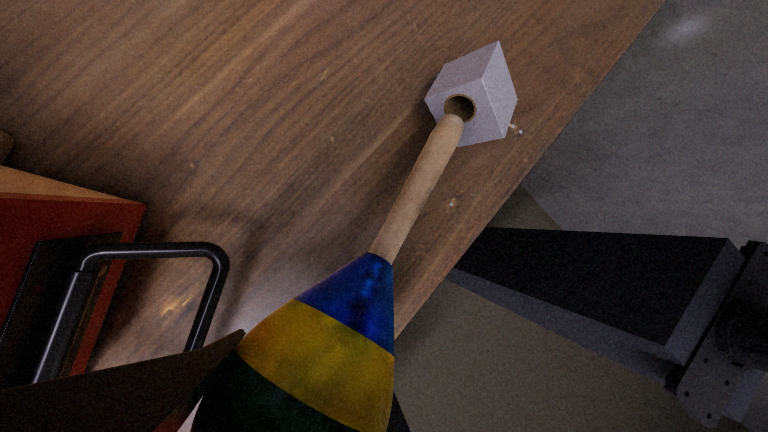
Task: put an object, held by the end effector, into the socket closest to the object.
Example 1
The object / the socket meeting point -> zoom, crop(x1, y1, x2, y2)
crop(380, 80, 510, 210)
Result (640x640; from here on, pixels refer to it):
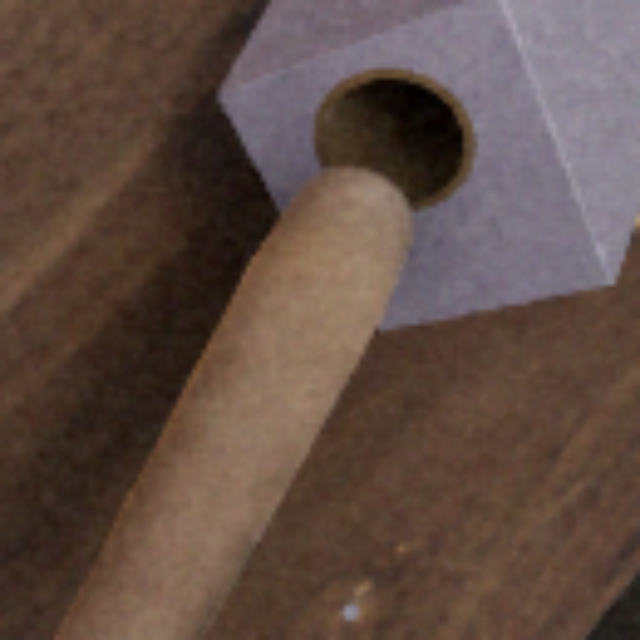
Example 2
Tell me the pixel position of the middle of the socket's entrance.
[392, 143]
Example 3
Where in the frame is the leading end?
[360, 208]
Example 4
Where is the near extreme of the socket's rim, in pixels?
[420, 84]
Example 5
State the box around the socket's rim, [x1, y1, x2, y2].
[323, 78, 464, 203]
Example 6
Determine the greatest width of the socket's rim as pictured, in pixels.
143 px
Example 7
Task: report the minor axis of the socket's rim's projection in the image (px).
123 px
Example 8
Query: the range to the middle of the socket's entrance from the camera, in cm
18.2 cm
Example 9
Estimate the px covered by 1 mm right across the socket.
8.2
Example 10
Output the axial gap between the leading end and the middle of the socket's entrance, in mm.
7.4 mm
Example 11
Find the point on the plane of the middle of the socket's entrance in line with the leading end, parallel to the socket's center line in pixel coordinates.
[378, 171]
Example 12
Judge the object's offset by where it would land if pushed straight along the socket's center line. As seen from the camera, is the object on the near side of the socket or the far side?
far
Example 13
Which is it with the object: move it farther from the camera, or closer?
Move it closer to the camera, 4.4 mm.
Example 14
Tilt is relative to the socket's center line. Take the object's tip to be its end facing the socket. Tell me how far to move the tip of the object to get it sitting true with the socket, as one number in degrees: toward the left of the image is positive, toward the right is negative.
2°
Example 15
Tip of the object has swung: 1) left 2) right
2
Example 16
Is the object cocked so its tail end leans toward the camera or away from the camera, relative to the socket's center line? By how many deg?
0°
